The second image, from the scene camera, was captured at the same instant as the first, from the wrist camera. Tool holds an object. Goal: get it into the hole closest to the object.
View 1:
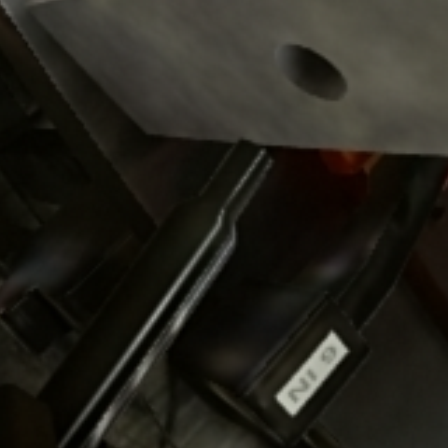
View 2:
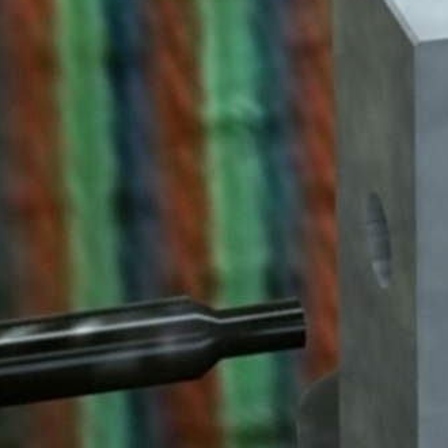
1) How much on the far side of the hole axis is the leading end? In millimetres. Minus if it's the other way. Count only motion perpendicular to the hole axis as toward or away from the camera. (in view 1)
8.6
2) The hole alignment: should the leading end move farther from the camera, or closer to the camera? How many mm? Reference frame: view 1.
Closer, 8.6 mm
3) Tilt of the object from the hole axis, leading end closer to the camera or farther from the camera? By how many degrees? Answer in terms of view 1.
0°
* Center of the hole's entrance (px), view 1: (310, 72)
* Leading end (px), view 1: (254, 151)
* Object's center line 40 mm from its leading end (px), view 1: (89, 390)
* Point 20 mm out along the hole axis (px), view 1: (231, 189)
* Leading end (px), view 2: (299, 323)
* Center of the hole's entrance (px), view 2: (378, 240)
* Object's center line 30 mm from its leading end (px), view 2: (50, 357)
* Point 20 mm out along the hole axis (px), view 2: (214, 261)
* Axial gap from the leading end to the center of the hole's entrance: 10.9 mm
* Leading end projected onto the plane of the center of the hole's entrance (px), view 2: (388, 311)
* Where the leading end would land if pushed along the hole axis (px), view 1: (293, 94)
